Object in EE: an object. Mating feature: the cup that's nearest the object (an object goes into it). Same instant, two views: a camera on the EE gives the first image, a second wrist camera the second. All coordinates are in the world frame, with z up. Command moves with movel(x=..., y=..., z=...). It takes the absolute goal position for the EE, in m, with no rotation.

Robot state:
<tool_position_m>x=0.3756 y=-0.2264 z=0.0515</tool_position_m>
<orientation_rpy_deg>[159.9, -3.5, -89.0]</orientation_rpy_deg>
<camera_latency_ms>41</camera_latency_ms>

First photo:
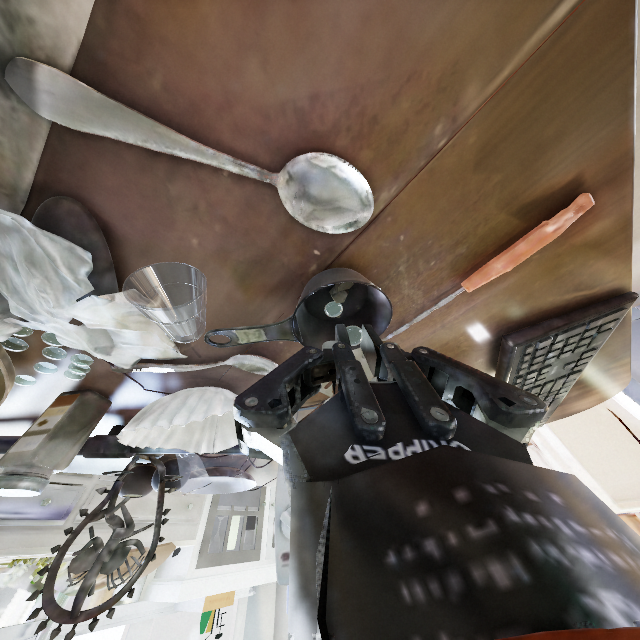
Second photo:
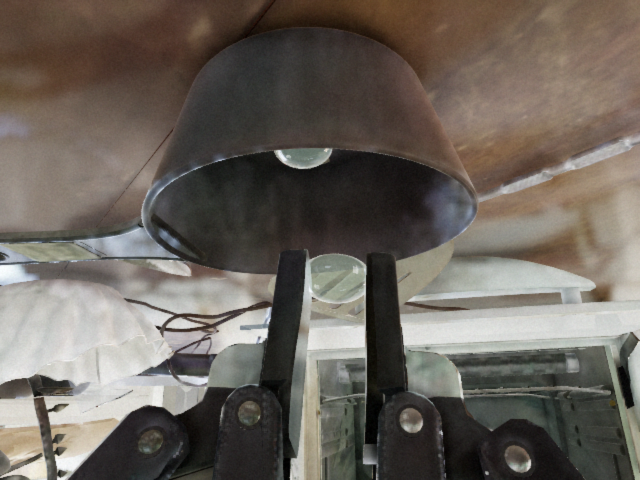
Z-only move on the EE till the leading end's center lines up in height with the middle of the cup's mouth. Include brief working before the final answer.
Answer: Now at x=0.3756 y=-0.2264 z=0.0515
Move by x=0.0000 y=0.0000 z=-0.0101
x: 0.3756 + 0.0000 = 0.3756
y: -0.2264 + 0.0000 = -0.2264
z: 0.0515 - 0.0101 = 0.0414
Final answer: movel(x=0.3756, y=-0.2264, z=0.0414)

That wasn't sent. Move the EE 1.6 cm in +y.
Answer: movel(x=0.3756, y=-0.2104, z=0.0515)

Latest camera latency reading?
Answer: 41 ms
